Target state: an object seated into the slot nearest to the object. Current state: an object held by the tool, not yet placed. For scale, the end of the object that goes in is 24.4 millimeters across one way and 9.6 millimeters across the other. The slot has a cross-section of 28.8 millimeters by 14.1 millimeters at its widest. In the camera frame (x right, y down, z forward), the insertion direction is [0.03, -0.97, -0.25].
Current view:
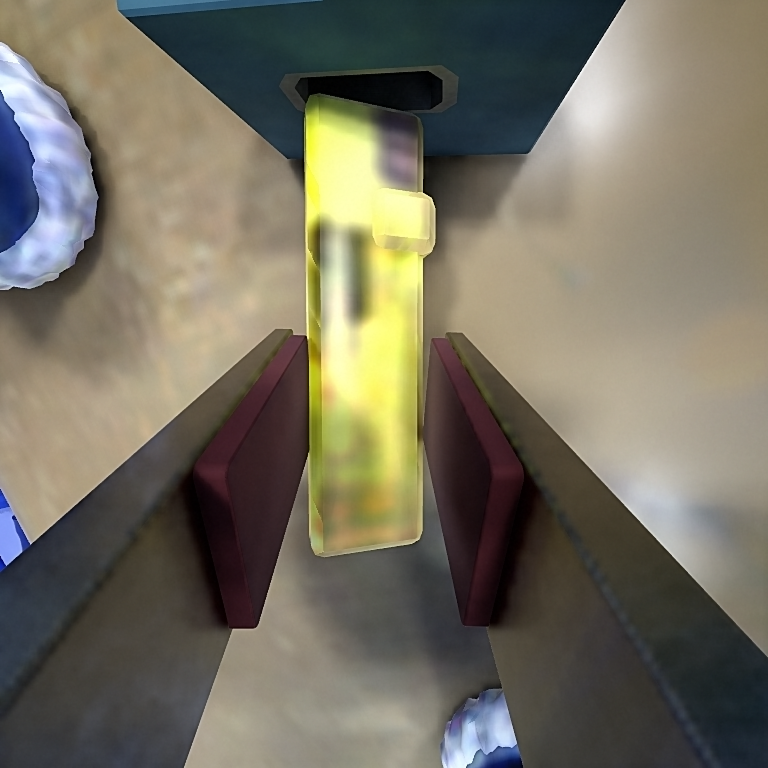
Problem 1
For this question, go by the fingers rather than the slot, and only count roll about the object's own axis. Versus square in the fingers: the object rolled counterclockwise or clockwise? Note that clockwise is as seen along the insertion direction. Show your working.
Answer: Across its leading end, its midline runs from (307, 100) to (416, 123)
Square in the fingers, that would run from (307, 111) to (420, 113)
So it's rolled about 15° clockwise
So: clockwise

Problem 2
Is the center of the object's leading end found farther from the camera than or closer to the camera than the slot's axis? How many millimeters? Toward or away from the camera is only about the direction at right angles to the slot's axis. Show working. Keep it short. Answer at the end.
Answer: Leading end at (364, 112), slot at (370, 94)
Gap along the axis ≈ 2.1 mm
Pushed straight in, it lands at (364, 100)
Its miss has a component of 6.1 px farther from the camera
Scale that way ≈ 2.55 px/mm
Offset = 6.1 / 2.55 = 2.4 mm
So: 2.4 mm farther

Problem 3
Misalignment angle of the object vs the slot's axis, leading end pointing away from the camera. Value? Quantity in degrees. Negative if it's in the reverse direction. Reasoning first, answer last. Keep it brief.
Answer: If it were straight, the object would be seen about 67° from end-on
It's seen about 55° from end-on
Its back end leans 67 - 55 = 12° closer to the camera, so its leading end points farther from the camera
So: 12

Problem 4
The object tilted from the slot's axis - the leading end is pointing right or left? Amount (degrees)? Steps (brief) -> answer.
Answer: Leading end at (364, 112)
50 mm back along its center line: (365, 352)
If it were straight, that would be at (360, 349)
The difference has a component of 4.9 px right
At about 4.36 px/mm, that's 4.9 / 4.36 = 1.1 mm
Its back end leans asin(1.1 / 50) = 1° that way, so its leading end points left
So: 1° left

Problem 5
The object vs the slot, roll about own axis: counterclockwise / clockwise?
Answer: clockwise

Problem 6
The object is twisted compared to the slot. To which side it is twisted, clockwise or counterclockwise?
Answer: Clockwise

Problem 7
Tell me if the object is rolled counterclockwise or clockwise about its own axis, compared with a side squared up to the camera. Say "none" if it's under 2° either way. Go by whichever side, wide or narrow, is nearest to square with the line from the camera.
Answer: clockwise

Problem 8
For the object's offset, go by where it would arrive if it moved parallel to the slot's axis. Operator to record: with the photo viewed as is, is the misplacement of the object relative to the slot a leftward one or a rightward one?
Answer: Leftward

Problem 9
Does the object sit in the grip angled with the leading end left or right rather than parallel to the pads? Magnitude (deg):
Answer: 1° left
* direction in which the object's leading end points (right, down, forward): [0.00, -1.00, -0.04]
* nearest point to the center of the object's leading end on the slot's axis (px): (369, 107)
